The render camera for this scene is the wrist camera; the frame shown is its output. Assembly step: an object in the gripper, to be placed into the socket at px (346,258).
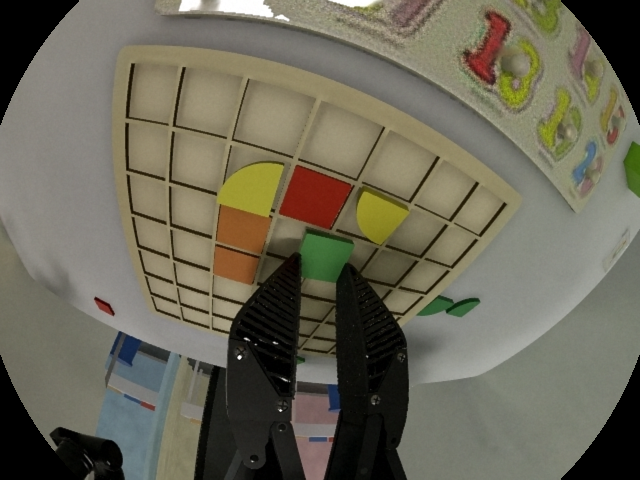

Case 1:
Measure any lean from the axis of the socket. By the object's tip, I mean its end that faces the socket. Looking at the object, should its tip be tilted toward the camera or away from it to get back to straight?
toward
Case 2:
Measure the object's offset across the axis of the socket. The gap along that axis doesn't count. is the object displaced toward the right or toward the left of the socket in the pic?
toward the left
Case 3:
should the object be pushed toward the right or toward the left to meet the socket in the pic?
toward the right
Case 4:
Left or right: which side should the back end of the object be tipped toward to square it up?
Left
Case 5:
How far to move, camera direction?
9 mm away from the camera.
